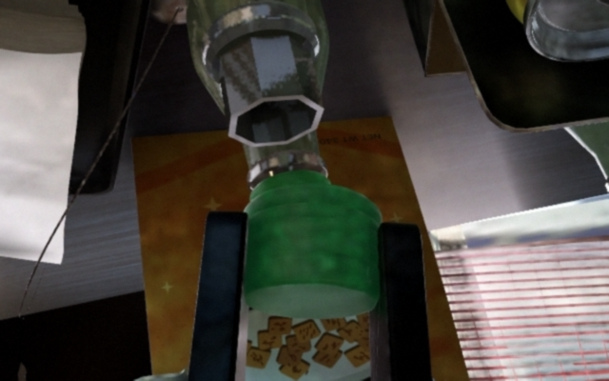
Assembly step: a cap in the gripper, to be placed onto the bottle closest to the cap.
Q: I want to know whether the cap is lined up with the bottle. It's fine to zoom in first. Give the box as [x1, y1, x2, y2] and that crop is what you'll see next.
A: [30, 0, 400, 370]
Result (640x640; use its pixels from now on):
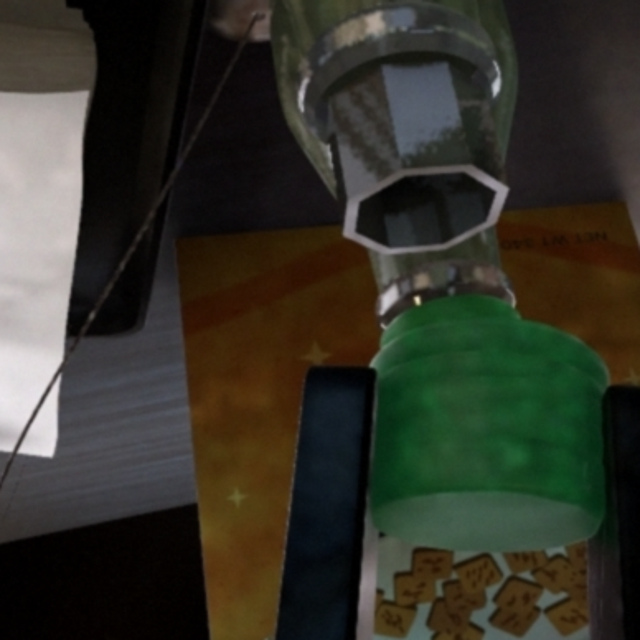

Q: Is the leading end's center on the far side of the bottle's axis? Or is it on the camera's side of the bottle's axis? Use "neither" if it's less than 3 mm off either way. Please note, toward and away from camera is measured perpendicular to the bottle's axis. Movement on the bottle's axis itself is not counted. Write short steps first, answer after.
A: Leading end at [489, 362], bottle at [425, 212]
Gap along the axis ≈ 21.4 mm
Pushed straight on, it lands at [452, 195]
Its miss has a component of 10.5 px towards the camera
Scale that way ≈ 4.3 px/mm
Offset = 10.5 / 4.3 = 2.4 mm
Answer: neither

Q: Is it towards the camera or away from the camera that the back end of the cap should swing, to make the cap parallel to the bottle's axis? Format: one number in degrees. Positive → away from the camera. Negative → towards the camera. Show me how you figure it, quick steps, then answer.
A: If it were straight, the cap would be seen about 69° from end-on
It's seen about 66° from end-on
Its back end leans 69 - 66 = 3° towards the camera, so its leading end points away from the camera
Answer: 3

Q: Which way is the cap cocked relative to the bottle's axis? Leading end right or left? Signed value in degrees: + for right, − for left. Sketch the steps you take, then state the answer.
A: Leading end at [489, 362]
10 mm back along its center line: [487, 449]
If it were straight, that would be at [507, 448]
The difference has a component of 20.4 px left
At about 9.51 px/mm, that's 20.4 / 9.51 = 2.1 mm
Its back end leans asin(2.1 / 10) = 12° that way, so its leading end points right
Answer: 12

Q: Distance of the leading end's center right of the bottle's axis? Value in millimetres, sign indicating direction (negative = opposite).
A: 3.5

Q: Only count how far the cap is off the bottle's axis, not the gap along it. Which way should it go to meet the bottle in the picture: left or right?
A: Left
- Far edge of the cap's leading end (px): [495, 405]
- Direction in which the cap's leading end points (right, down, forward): [0.03, -0.90, 0.43]
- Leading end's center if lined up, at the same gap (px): [459, 377]
